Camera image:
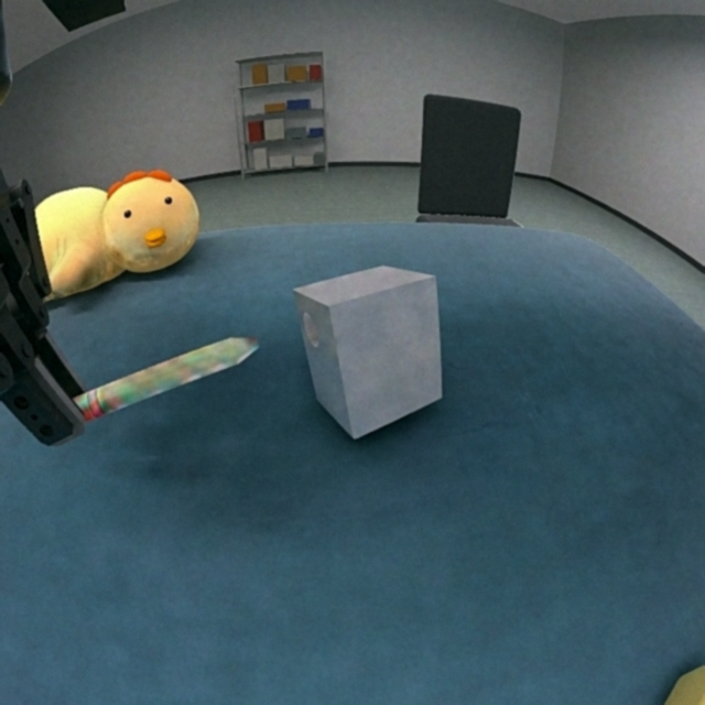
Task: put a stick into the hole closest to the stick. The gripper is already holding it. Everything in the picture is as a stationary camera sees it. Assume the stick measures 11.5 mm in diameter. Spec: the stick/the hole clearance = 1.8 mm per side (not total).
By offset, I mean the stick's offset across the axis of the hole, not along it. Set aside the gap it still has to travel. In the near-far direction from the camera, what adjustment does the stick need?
Move it nearer the camera.
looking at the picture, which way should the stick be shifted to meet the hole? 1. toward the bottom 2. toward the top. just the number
1
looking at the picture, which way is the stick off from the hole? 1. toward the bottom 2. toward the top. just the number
2
